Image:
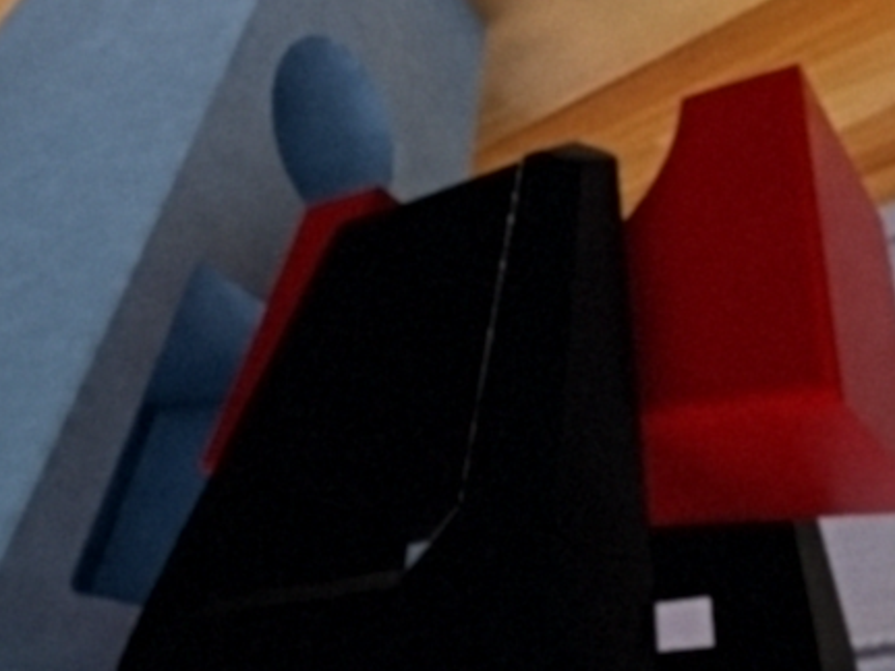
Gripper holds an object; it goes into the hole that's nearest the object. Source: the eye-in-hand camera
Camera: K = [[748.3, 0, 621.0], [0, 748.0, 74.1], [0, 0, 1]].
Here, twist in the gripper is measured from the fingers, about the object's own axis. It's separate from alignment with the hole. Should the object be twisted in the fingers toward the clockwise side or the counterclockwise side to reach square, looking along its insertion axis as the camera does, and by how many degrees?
the counterclockwise side, 2 degrees

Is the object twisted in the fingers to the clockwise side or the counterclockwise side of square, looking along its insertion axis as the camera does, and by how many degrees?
the clockwise side, 2 degrees

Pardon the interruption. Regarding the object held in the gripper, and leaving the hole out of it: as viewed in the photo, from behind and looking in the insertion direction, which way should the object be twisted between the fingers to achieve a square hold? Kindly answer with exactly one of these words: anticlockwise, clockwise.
anticlockwise

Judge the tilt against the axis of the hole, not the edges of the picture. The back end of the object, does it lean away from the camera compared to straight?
No

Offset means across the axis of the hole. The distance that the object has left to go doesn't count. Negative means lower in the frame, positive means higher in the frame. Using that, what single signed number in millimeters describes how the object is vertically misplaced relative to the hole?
+6 mm

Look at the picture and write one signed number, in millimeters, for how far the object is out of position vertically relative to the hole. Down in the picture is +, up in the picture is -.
-6 mm

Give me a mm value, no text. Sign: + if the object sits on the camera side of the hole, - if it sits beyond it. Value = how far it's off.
-4

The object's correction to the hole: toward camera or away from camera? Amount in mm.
Toward camera, 4 mm.

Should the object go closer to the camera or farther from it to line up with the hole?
Closer
